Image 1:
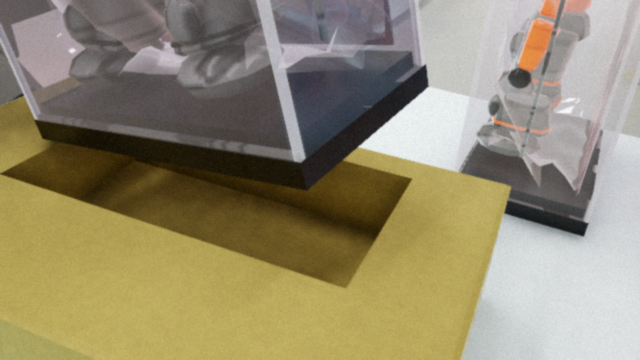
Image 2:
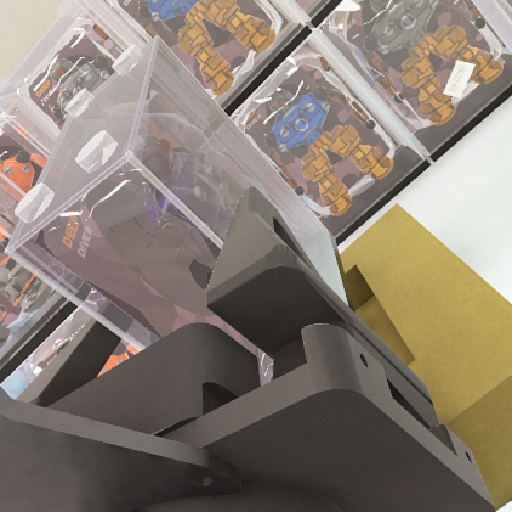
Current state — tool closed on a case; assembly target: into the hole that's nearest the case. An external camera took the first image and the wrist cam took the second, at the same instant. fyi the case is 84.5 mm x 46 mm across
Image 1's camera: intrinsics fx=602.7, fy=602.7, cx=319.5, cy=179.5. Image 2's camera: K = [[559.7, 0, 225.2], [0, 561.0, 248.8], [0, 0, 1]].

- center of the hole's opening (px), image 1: (214, 176)
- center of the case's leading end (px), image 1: (222, 114)
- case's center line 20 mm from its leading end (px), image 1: (199, 31)
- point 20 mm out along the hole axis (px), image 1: (213, 98)
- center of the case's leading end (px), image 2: (303, 329)
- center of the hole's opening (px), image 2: (336, 340)
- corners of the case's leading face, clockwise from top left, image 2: (253, 286), (334, 237), (377, 392), (265, 444)
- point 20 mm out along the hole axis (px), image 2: (303, 309)
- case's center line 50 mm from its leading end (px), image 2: (226, 255)
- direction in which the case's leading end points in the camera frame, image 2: [0.63, 0.60, 0.49]
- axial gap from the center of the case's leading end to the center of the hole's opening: 13.7 mm
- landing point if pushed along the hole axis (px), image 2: (326, 350)
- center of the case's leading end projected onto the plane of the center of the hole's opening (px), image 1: (223, 165)

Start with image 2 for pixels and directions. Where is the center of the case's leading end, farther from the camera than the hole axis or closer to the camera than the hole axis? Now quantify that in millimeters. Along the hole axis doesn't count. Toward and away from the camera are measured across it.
farther, 0.4 mm

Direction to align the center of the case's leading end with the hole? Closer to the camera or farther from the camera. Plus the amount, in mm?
closer, 0.4 mm

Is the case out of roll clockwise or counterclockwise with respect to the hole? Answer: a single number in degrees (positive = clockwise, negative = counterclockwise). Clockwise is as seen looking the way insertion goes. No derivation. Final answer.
12

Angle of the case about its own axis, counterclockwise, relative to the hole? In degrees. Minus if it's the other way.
-12

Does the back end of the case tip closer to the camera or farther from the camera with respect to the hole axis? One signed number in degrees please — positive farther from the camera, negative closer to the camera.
-15

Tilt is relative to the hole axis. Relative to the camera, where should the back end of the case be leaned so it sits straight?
Away from the camera

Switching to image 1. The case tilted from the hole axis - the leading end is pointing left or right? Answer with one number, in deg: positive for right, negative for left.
15

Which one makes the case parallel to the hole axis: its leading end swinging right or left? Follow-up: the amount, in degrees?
left, 15 degrees
